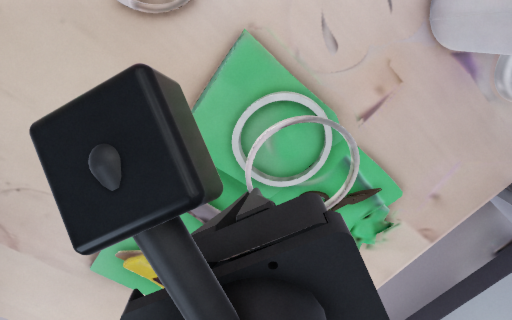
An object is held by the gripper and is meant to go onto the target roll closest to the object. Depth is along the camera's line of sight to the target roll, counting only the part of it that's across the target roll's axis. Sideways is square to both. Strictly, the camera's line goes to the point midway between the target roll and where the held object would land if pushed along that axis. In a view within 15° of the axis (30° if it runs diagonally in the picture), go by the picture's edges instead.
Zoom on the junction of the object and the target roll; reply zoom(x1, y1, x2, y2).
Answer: zoom(230, 80, 430, 280)
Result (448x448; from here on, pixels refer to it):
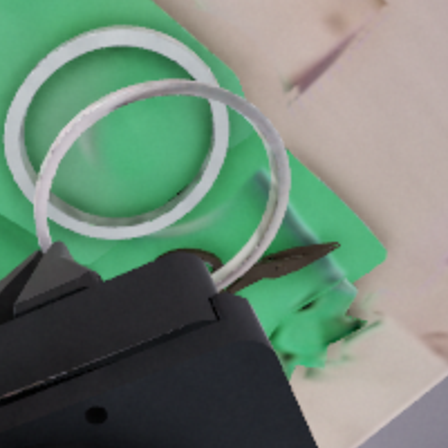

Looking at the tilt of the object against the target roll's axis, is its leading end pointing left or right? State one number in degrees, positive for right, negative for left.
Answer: 1

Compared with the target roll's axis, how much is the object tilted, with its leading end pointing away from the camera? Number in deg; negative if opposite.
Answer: -1

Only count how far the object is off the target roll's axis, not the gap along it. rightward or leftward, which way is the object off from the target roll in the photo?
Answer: rightward

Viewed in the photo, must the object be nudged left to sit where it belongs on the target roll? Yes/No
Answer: Yes

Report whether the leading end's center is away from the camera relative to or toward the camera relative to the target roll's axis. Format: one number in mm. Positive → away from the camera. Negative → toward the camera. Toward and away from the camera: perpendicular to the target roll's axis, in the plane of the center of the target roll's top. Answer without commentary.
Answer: 9.6

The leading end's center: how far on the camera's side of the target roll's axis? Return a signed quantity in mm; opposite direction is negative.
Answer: -9.6
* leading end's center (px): (158, 203)
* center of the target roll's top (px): (117, 143)
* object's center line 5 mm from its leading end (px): (161, 210)
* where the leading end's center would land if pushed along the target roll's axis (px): (138, 158)
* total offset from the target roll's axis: 10.7 mm
